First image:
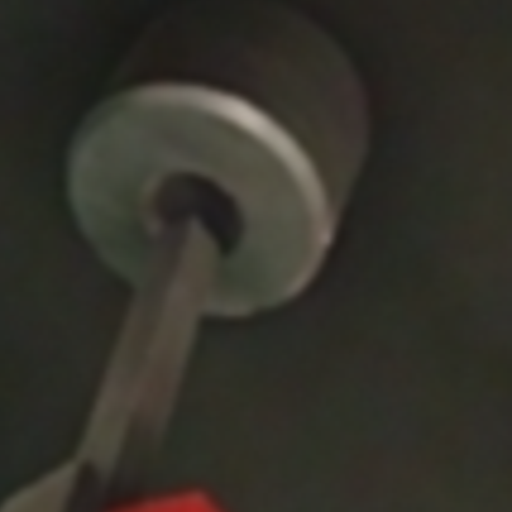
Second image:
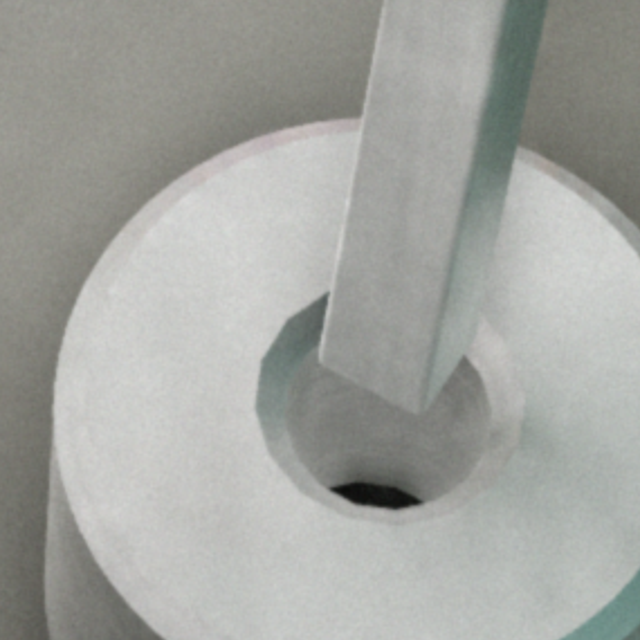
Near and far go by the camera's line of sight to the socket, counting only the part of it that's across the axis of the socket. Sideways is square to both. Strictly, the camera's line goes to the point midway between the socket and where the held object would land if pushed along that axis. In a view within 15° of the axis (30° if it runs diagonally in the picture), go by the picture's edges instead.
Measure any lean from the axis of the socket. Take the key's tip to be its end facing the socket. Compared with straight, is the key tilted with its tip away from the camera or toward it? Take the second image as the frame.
It's tilted with its tip toward the camera.
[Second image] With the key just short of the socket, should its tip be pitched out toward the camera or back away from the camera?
Back away from the camera
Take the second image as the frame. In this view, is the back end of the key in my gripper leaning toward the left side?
No
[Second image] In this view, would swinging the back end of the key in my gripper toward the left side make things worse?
No
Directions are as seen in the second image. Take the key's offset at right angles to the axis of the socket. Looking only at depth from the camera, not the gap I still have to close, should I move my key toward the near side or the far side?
Toward the near side.
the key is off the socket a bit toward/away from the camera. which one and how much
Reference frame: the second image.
away, 1.6 mm
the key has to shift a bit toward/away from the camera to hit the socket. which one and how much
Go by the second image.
toward, 1.6 mm
